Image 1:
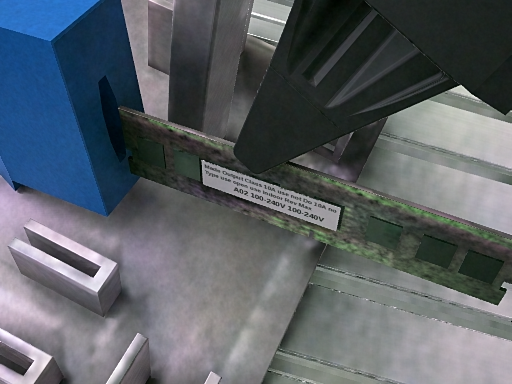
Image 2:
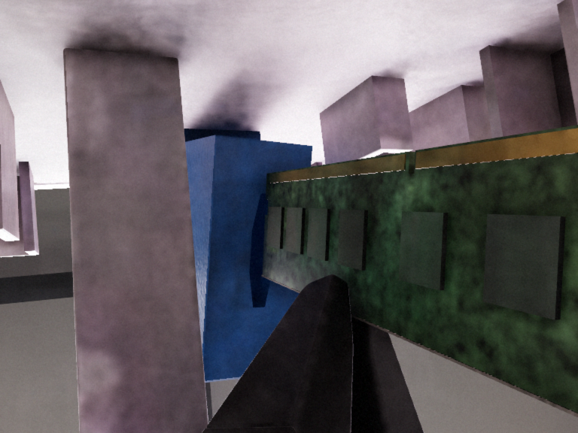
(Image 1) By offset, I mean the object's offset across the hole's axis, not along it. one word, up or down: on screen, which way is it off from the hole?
down

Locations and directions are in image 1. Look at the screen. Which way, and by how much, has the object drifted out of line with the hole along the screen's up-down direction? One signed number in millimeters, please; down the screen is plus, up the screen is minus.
+5 mm

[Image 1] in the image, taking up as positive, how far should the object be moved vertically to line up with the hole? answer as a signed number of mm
+5 mm

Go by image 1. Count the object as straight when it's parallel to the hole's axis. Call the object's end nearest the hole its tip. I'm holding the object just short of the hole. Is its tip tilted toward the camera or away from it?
Toward the camera.

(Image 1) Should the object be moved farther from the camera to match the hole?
No

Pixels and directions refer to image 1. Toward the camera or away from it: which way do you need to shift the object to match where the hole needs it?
Toward
